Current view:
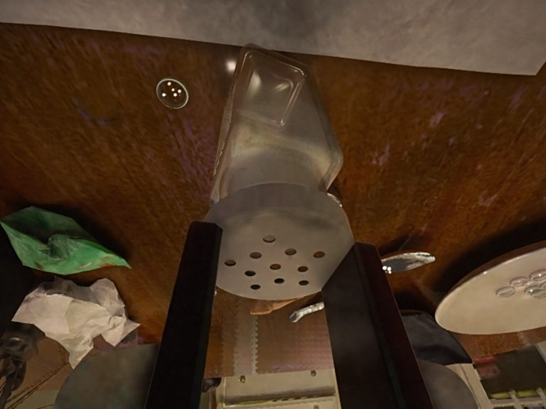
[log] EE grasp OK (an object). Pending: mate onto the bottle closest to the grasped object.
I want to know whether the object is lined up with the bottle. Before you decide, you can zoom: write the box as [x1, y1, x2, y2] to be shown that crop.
[150, 60, 410, 320]
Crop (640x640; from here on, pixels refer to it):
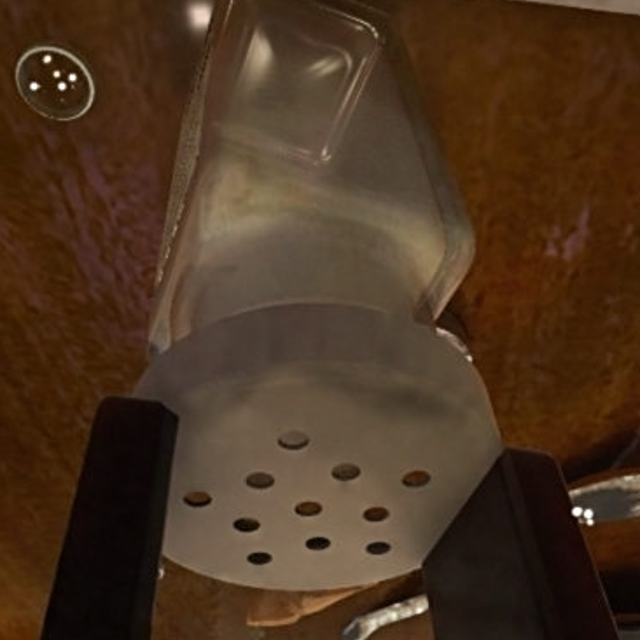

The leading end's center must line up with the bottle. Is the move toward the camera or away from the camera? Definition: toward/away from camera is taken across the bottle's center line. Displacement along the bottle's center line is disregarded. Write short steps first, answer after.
Leading end at [308, 436], bottle at [307, 405]
Gap along the axis ≈ 11.4 mm
Pushed straight on, it lands at [304, 364]
Its miss has a component of 40.8 px toward the camera
Scale that way ≈ 5.23 px/mm
Offset = 40.8 / 5.23 = 7.8 mm
Final answer: Away

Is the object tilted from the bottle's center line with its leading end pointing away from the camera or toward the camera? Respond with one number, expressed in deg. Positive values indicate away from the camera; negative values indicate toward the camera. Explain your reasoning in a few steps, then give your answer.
If it were straight, the object would be seen about 52° from end-on
It's seen about 52° from end-on
Its back end leans 52 - 52 = 0°
Final answer: 0

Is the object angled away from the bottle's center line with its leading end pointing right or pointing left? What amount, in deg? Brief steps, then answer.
Leading end at [308, 436]
10 mm back along its center line: [312, 513]
If it were straight, that would be at [313, 513]
The difference has a component of 1.2 px left
At about 9.73 px/mm, that's 1.2 / 9.73 = 0.1 mm
Its back end leans asin(0.1 / 10) = 1° that way, so its leading end points right
Final answer: Right, 1°

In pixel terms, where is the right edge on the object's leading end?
[488, 428]

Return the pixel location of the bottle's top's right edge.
[450, 396]

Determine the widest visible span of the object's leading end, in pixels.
364 px

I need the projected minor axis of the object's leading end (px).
228 px

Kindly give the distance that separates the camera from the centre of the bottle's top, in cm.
9.3 cm

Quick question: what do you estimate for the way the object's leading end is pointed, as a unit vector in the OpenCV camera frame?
[-0.03, -0.71, 0.70]

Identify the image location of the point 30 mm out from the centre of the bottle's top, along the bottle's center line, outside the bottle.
[320, 627]

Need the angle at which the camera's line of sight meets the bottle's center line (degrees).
49°

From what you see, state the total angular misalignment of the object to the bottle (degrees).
1°
